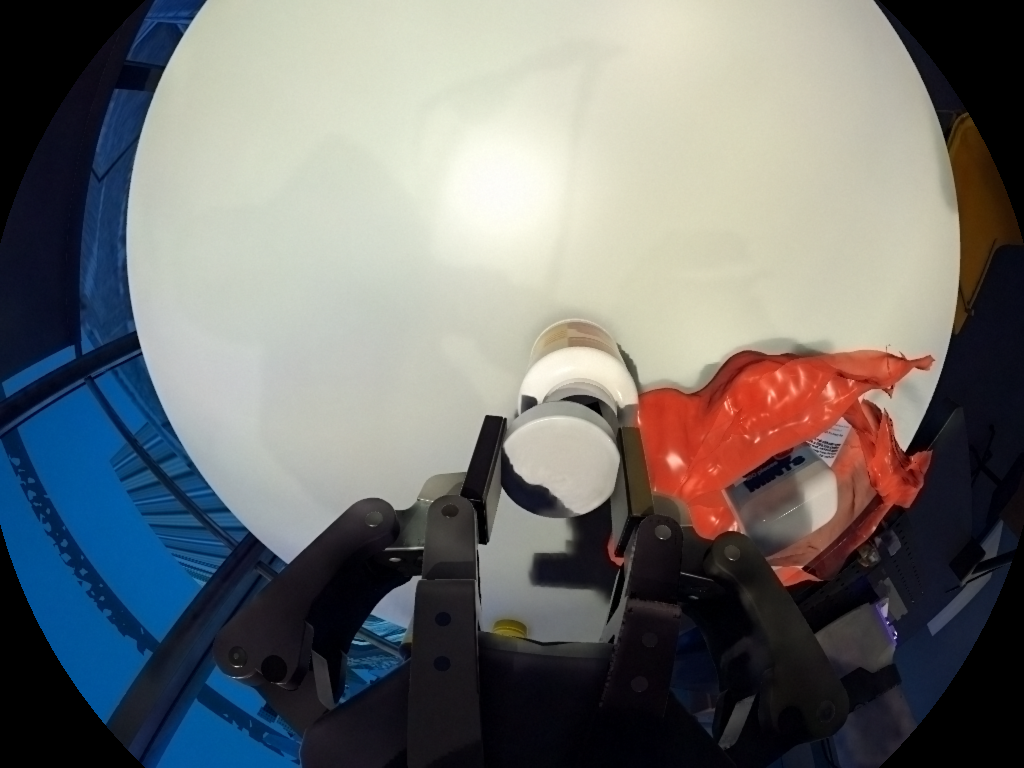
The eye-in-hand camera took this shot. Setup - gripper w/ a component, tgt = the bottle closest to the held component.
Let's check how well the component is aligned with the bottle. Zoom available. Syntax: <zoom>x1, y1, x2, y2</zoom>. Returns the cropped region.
<zoom>450, 330, 650, 530</zoom>
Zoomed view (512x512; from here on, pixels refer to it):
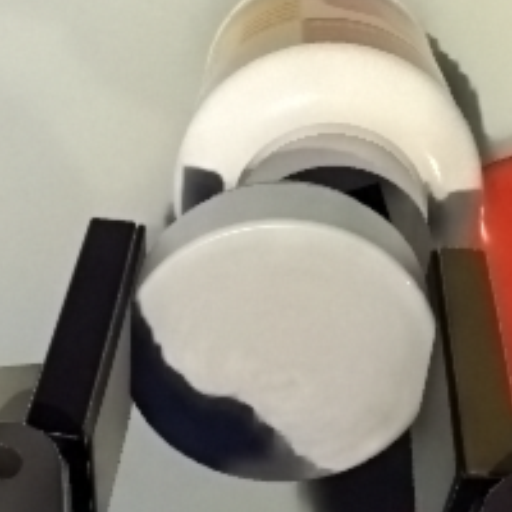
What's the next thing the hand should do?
Move the component 8 mm to the right and 4 mm further from the camera. Then guide it straight on.
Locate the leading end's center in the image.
(281, 300)
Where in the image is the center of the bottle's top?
(332, 259)
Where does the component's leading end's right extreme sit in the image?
(411, 297)
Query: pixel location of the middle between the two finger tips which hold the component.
(284, 287)
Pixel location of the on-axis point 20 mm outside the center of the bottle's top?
(335, 329)
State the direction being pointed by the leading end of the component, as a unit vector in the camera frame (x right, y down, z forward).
[0.13, -0.36, 0.92]
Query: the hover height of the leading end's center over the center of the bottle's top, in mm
18 mm
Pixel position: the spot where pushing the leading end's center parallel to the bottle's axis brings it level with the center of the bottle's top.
(283, 239)
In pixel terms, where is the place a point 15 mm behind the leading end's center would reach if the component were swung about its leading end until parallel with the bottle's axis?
(277, 363)
